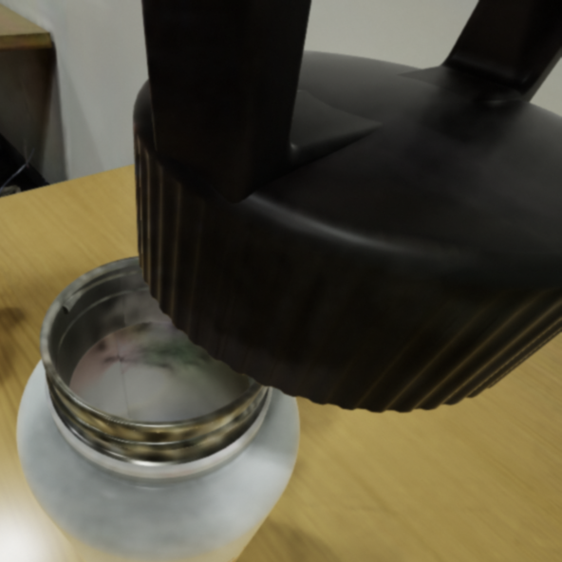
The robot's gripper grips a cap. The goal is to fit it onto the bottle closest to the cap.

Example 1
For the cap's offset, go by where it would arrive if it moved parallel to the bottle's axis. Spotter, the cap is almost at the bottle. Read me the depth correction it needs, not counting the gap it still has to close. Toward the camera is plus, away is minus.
-1.4 mm
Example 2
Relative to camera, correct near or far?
Far
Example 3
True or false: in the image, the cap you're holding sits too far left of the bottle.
False
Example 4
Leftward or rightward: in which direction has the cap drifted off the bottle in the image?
Rightward
